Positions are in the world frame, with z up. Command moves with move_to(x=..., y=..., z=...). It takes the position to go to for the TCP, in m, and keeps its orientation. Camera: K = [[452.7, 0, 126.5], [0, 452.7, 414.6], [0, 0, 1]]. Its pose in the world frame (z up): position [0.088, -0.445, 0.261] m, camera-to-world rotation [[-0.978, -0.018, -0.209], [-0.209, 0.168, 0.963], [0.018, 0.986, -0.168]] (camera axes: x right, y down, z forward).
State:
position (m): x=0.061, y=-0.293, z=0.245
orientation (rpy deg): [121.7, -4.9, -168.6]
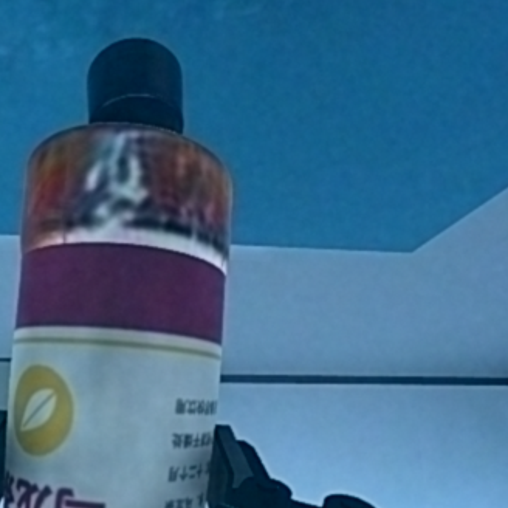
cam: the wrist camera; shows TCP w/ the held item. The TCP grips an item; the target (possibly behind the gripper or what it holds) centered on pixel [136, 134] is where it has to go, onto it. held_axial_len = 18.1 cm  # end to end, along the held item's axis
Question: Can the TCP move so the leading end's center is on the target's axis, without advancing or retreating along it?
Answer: move_to(x=0.059, y=-0.293, z=0.245)
